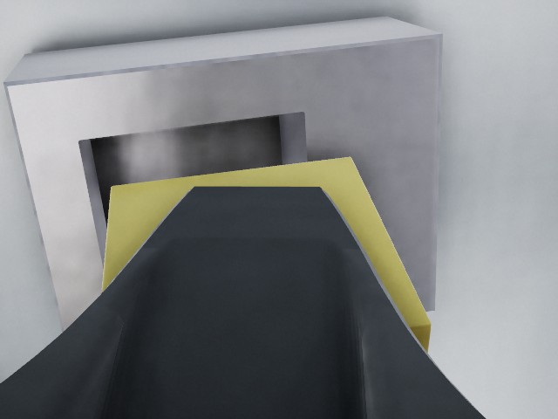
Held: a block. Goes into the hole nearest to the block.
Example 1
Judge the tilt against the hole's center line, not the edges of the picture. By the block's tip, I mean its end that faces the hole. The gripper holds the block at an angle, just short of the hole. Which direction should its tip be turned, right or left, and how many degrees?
Left, 6.5 degrees

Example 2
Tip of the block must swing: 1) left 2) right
1

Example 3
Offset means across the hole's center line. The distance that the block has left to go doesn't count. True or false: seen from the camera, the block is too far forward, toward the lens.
False

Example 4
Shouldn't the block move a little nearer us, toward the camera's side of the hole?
Yes

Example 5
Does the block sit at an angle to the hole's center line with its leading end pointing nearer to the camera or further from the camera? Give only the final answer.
nearer

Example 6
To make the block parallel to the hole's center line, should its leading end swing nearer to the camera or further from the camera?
further

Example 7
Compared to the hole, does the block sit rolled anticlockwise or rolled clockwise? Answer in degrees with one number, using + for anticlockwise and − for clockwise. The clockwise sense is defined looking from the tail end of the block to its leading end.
+1.0

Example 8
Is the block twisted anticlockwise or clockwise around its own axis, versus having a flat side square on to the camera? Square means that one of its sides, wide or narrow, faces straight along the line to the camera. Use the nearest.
clockwise

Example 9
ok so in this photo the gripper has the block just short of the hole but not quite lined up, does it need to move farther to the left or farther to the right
farther to the left

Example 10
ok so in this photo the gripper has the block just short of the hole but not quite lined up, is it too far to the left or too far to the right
too far to the right
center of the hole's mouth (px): (207, 227)
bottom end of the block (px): (242, 262)
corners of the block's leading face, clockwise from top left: (110, 185), (351, 155), (347, 323), (149, 353)
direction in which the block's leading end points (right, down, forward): [-0.16, -0.57, 0.81]
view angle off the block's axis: 40.0°
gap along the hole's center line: 9.9 mm
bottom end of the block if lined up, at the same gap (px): (214, 249)
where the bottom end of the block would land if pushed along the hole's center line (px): (233, 239)
